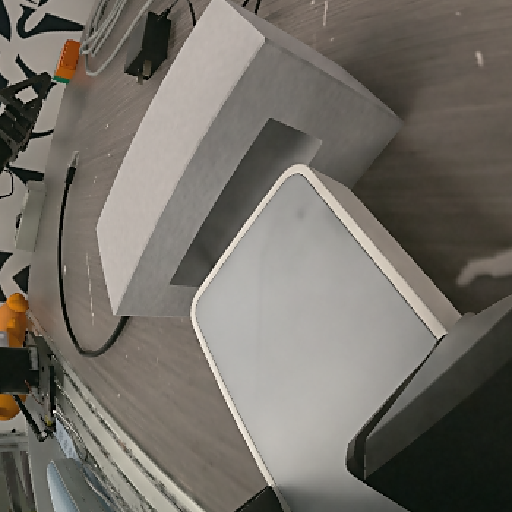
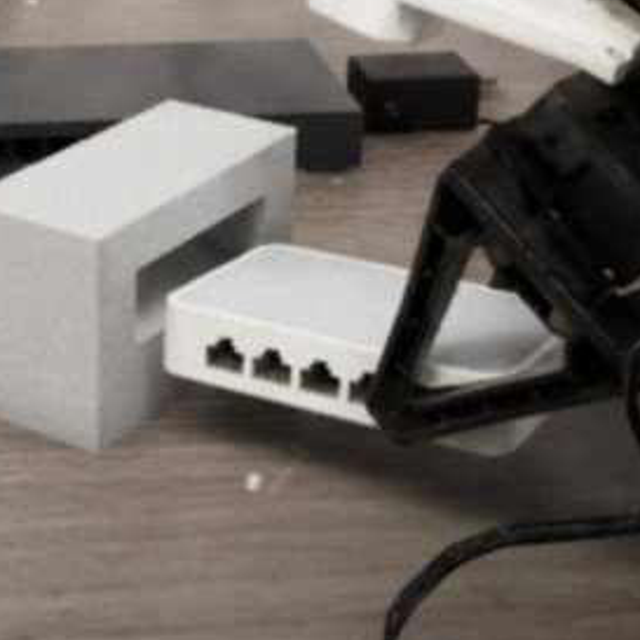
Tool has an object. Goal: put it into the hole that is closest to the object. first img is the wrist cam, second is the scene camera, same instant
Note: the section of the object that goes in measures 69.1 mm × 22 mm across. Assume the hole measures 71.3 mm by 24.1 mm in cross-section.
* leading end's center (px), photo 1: [258, 244]
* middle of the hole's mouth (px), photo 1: [240, 215]
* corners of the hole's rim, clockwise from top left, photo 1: [269, 117], [325, 141], [222, 288], [168, 284]
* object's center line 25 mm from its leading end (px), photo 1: [289, 295]
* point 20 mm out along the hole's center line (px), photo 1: [262, 257]
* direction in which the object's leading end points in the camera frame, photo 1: [-0.53, -0.67, 0.52]
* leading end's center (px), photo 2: [213, 302]
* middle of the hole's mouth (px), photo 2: [203, 267]
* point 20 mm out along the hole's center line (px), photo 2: [260, 283]
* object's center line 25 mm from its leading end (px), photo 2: [289, 320]
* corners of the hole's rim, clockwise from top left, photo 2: [136, 270], [265, 194], [262, 264], [135, 347]
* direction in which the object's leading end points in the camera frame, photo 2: [-0.84, -0.15, 0.53]
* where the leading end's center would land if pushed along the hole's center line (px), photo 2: [193, 296]
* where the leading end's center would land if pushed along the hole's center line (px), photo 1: [250, 230]
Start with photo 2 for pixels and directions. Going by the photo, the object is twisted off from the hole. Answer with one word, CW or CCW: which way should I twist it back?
CCW
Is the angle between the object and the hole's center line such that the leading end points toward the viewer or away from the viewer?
toward
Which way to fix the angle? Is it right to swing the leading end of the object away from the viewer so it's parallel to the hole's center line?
yes
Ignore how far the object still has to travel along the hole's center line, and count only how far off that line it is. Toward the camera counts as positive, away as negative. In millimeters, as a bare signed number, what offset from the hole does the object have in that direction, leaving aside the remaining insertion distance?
0.8
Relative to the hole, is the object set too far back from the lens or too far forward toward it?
Too far forward toward the lens, 0.8 mm.
